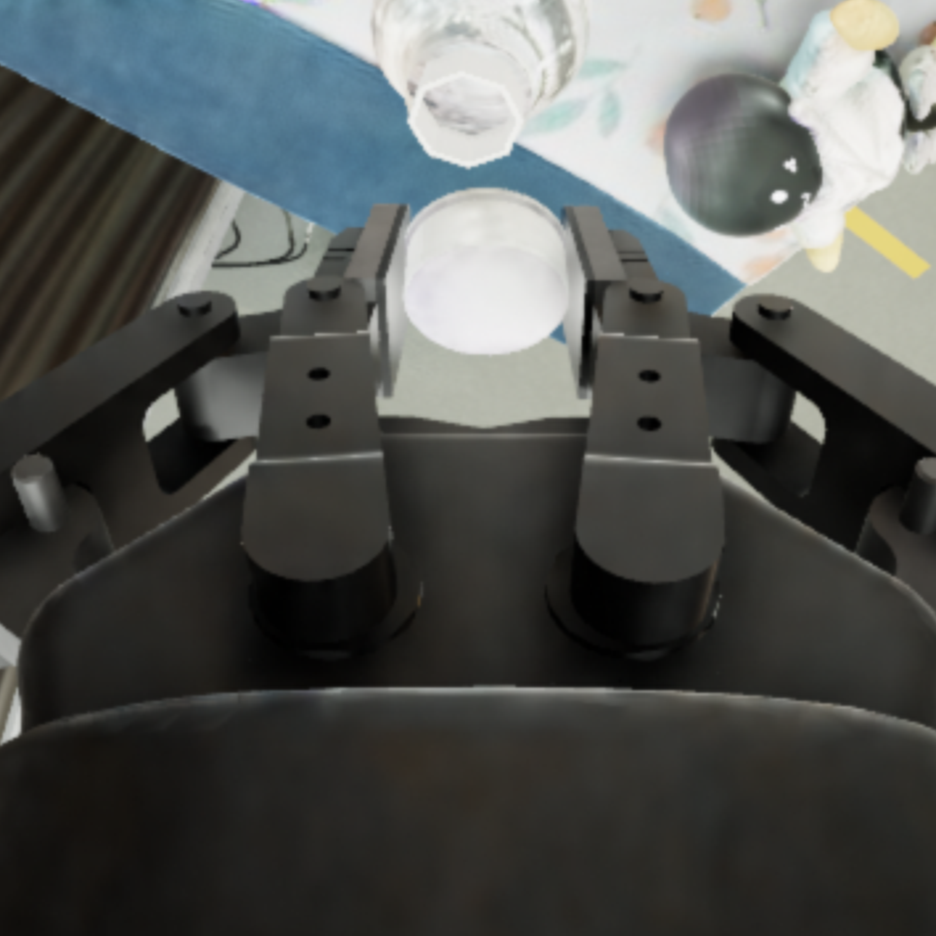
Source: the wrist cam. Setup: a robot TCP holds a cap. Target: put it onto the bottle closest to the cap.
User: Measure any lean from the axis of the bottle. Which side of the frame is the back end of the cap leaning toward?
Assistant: Right

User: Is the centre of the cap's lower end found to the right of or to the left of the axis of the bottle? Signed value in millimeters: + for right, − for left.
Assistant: +7.4

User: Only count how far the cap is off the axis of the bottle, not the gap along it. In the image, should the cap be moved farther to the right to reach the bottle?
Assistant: No

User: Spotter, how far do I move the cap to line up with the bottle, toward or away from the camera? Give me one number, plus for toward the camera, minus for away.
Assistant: +4.8 mm

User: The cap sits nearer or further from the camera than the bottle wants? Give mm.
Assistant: Further, 4.8 mm.

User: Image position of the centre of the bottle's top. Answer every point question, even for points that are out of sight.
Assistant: (465, 121)

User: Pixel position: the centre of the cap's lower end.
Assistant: (485, 251)

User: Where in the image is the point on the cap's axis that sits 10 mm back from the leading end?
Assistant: (485, 288)

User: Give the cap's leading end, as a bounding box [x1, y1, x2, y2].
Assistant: [403, 187, 567, 306]

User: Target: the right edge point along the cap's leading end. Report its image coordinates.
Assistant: (566, 257)

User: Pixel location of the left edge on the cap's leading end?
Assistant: (403, 244)

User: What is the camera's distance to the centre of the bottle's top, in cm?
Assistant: 17.6 cm

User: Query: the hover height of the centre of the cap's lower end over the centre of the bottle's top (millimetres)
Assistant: 35.4 mm

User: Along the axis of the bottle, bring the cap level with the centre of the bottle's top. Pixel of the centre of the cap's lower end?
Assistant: (495, 142)

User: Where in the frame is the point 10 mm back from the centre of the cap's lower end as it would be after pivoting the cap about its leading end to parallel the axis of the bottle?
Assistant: (482, 288)

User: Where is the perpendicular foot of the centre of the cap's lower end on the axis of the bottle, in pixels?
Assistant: (449, 228)
